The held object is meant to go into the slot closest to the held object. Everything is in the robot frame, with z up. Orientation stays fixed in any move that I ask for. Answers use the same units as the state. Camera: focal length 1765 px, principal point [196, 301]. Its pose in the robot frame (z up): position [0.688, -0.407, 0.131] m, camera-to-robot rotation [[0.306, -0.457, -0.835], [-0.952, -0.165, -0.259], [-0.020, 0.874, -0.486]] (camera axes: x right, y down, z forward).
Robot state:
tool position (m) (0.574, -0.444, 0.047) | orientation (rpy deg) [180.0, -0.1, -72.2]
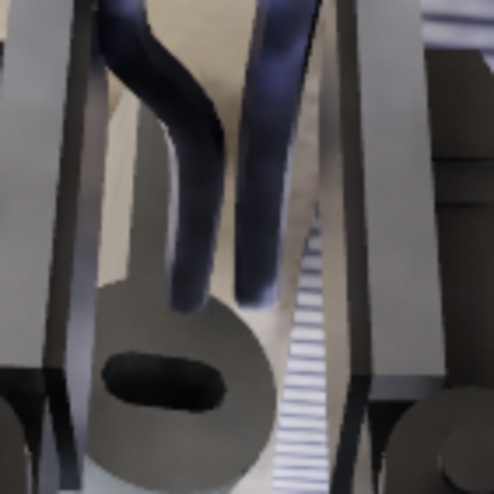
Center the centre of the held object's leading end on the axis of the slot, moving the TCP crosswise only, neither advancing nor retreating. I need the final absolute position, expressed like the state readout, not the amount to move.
(0.574, -0.442, 0.050)
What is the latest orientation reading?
[180.0, -0.1, -72.2]
